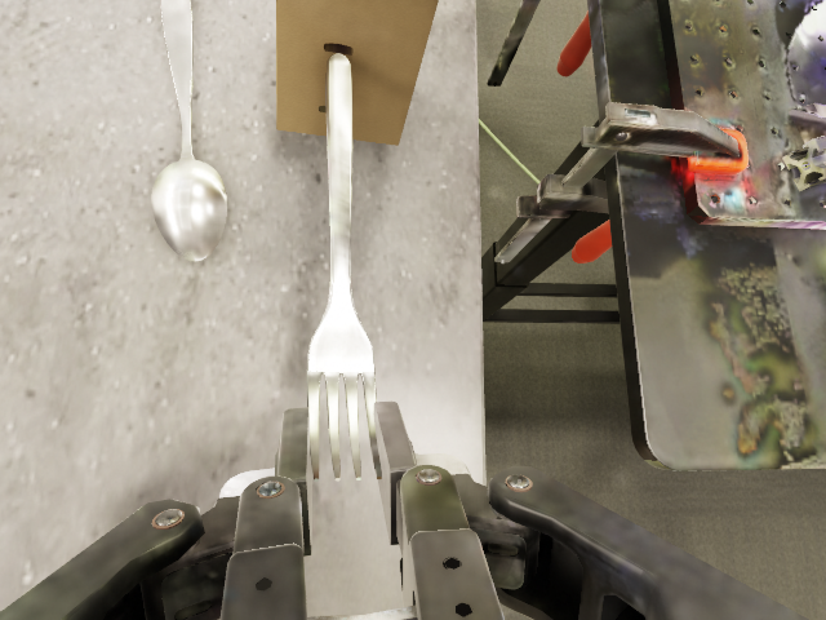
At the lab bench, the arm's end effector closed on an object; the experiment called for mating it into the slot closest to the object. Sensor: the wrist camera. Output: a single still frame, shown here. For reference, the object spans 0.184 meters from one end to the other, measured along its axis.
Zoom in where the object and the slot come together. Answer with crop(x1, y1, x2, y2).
crop(280, 20, 410, 150)
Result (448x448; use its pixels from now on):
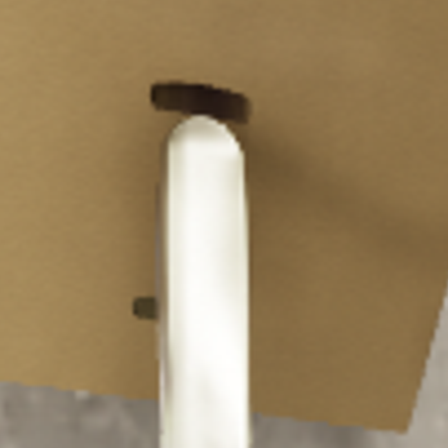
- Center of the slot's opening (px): [201, 100]
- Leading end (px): [203, 123]
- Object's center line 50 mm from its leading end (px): [206, 409]
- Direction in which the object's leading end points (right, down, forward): [-0.07, -0.89, 0.46]
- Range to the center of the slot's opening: 26.1 cm
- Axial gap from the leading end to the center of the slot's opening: 2.4 mm
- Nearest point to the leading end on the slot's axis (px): [201, 112]
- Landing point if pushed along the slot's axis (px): [203, 111]
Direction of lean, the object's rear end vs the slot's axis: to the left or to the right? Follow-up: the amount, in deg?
Right, 1.2°
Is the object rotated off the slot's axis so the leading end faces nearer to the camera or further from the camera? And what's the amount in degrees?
Further, 0.5°
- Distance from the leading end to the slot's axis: 1.5 mm
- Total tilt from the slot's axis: 1.3°
